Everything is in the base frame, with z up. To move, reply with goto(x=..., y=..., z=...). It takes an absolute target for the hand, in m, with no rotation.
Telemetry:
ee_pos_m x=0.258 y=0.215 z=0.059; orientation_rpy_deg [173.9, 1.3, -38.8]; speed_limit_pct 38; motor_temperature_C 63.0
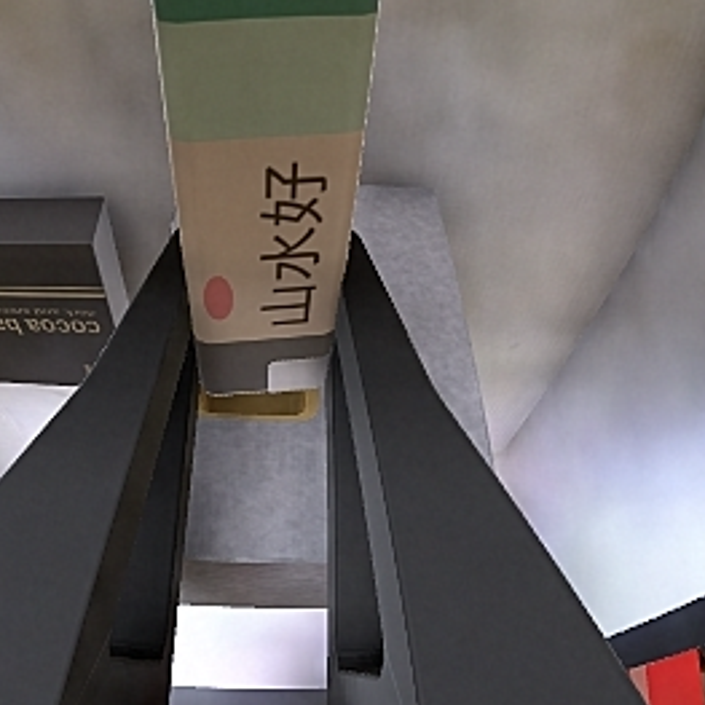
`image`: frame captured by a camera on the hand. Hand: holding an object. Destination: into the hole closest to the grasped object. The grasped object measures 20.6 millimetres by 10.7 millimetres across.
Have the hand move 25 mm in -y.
goto(x=0.258, y=0.190, z=0.059)
